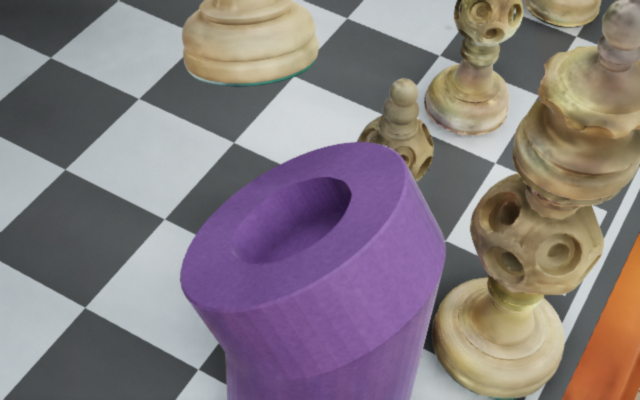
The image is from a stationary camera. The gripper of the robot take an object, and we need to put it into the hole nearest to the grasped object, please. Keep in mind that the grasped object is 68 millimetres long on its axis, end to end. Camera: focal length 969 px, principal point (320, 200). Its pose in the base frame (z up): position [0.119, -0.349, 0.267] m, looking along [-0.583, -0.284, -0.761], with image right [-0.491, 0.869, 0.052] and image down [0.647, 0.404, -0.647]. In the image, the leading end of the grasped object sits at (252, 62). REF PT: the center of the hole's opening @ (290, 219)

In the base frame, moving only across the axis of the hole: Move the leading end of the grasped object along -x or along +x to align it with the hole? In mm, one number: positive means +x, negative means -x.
+9.6
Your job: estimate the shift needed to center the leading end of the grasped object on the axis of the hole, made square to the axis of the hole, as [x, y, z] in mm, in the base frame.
[9.6, -4.6, -3.1]
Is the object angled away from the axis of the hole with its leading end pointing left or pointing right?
Left
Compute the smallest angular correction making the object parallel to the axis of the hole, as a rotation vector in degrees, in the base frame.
[17, 11, 8]
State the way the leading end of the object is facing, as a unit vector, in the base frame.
[0.23, 0.28, -0.93]
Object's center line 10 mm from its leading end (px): (247, 17)
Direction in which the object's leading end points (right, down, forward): [0.08, 0.87, 0.49]
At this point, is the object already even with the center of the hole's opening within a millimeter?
No
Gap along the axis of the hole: 36.9 mm
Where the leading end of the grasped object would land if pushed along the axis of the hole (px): (327, 192)
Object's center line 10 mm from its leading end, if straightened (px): (229, 23)
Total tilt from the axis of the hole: 21.9 deg
